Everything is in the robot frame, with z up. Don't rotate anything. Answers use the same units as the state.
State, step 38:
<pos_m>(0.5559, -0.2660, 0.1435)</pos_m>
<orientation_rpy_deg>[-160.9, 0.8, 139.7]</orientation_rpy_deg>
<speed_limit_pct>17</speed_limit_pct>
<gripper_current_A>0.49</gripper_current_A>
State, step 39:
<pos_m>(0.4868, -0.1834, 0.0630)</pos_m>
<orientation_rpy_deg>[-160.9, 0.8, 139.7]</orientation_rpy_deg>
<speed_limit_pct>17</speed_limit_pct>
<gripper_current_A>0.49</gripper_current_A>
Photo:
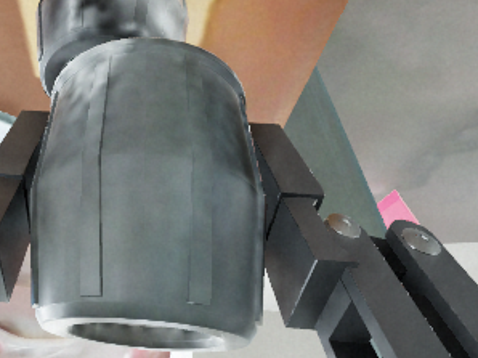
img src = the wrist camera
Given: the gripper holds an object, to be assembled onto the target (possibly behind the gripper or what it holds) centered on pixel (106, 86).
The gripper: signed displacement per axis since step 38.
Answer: (-0.0691, 0.0826, -0.0805)
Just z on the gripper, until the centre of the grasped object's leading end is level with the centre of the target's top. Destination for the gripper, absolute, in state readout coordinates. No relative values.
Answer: (0.4868, -0.1834, 0.0583)
